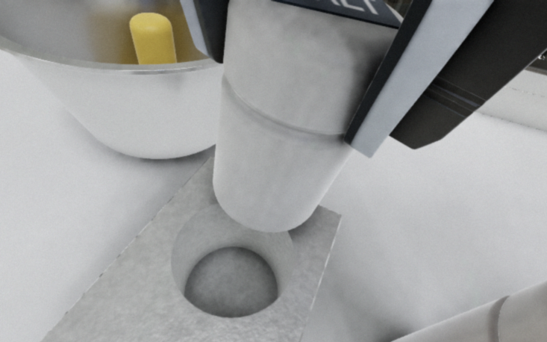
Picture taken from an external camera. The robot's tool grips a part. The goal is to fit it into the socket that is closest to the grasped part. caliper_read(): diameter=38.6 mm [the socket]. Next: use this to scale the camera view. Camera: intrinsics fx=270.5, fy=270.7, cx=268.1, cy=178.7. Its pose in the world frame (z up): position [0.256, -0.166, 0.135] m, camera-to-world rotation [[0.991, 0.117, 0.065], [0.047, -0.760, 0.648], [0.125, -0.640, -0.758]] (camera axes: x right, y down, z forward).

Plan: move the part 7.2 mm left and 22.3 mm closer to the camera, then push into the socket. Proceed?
No. Swing the part's top 5° left, pivoting on its leading end. Then make that move, and push it straight in.
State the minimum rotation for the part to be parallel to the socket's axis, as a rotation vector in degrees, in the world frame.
[-2, -5, 0]
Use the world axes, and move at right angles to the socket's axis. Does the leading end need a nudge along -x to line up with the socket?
Yes
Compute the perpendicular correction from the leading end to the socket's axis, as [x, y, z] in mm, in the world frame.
[-7.9, -22.1, 0.0]
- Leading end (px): [265, 187]
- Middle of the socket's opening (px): [234, 251]
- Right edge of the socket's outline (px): [294, 259]
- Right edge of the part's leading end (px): [314, 197]
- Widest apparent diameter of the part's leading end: 102 px
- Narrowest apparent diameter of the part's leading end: 81 px
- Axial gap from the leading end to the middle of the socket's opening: 6.2 mm
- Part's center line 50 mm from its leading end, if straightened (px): [292, 44]
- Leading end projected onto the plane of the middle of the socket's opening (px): [263, 198]
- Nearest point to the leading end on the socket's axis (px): [235, 242]
